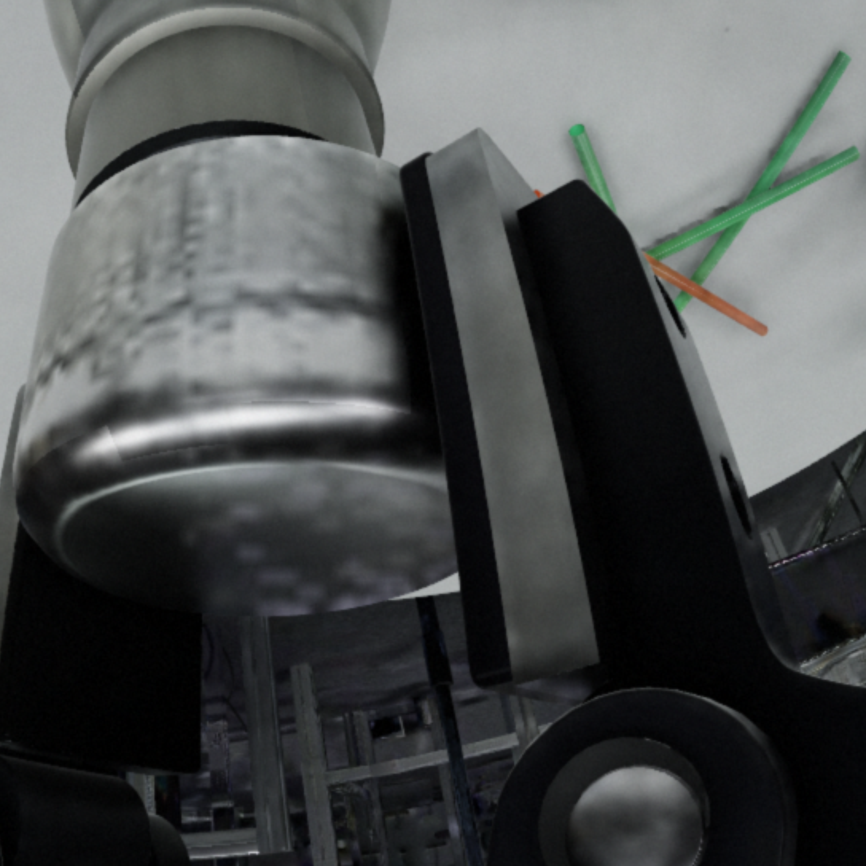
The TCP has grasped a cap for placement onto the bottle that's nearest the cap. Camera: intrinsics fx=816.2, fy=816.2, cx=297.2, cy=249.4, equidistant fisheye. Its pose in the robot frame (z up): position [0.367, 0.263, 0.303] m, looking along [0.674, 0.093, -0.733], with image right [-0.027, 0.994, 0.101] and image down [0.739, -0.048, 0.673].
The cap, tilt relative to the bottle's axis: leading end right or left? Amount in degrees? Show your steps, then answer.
Leading end at (261, 288)
20 mm back along its center line: (266, 483)
If it were straight, that would be at (280, 471)
The difference has a component of 14.9 px left
At about 12.87 px/mm, that's 14.9 / 12.87 = 1.2 mm
Its tail end leans asin(1.2 / 20) = 3° that way, so its leading end points right
Answer: Right, 3 degrees
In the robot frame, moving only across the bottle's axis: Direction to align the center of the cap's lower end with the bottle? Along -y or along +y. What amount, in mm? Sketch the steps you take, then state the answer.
Move right ≈ -2.5 mm, along [-0.04, 1.00, 0.00]
Move farther from the camera ≈ -0.3 mm, along [1.00, 0.04, 0.00]
y: -2.5 × 1.0 + -0.3 × 0.04 = -2.5 mm
Answer: -y, 2.5 mm
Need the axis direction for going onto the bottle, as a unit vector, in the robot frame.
[0.00, 0.00, -1.00]
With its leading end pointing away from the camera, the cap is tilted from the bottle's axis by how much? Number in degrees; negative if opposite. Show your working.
Leading end at (261, 288)
20 mm back along its center line: (266, 483)
If it were straight, that would be at (280, 471)
The difference has a component of 12.0 px farther from the camera
At about 6.65 px/mm, that's 12.0 / 6.65 = 1.8 mm
Its tail end leans asin(1.8 / 20) = 5° that way, so its leading end points closer to the camera
Answer: -5
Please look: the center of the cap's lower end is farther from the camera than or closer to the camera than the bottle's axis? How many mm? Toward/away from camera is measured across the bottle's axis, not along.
Farther, 0.3 mm
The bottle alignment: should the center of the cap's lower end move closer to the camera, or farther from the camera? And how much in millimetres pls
Closer, 0.3 mm
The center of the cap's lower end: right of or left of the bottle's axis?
Right
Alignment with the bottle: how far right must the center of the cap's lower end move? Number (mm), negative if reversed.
-2.5
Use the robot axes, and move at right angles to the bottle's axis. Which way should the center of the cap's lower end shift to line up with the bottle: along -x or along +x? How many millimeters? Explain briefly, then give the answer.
Move right ≈ -2.5 mm, along [-0.04, 1.00, 0.00]
Move farther from the camera ≈ -0.3 mm, along [1.00, 0.04, 0.00]
x: -2.5 × -0.04 + -0.3 × 1.0 = -0.2 mm
Answer: -x, 0.2 mm
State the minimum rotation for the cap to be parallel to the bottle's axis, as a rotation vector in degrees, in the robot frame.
[-3, -5, 0]
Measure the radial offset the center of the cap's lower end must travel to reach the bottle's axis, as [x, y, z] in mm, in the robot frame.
[-0.2, -2.5, 0.0]
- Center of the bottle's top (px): (232, 260)
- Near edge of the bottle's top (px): (219, 118)
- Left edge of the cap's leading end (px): (56, 294)
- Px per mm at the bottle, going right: 10.4
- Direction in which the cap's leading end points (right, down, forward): [-0.04, -0.74, 0.67]
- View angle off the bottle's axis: 43 degrees
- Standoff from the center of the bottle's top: 3.7 mm
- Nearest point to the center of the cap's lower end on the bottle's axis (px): (234, 287)
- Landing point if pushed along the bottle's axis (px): (258, 260)
